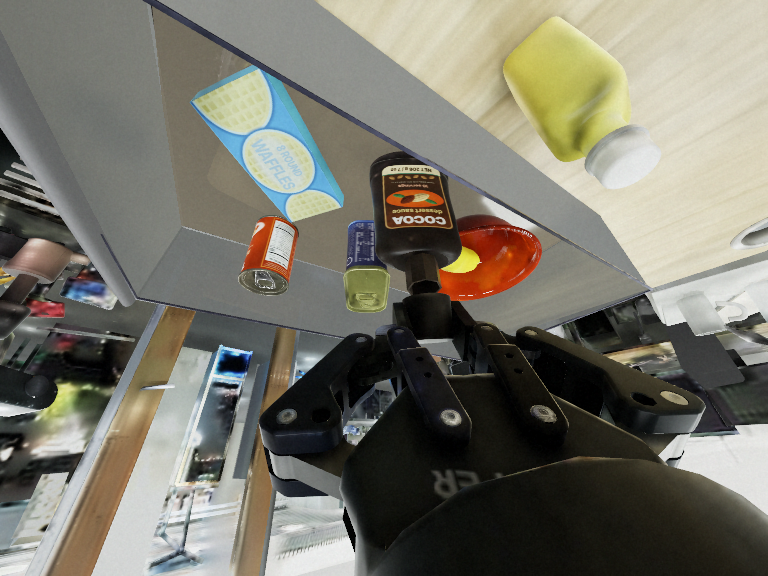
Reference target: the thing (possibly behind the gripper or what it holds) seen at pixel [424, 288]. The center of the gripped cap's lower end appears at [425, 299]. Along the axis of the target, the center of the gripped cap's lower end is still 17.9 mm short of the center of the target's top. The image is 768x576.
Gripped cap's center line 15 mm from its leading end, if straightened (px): [428, 320]
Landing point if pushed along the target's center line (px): [422, 276]

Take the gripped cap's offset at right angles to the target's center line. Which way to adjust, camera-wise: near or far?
Far.

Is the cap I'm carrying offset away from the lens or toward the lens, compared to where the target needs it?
It's offset toward the lens.
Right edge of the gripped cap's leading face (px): [450, 297]

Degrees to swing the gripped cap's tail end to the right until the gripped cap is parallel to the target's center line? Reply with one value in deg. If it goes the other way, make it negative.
3

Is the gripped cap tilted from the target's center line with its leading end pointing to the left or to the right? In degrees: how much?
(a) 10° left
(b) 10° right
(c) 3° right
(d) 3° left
c
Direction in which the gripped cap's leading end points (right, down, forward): [-0.04, -0.96, 0.29]

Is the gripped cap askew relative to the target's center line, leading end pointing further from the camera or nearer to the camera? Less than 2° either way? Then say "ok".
Nearer
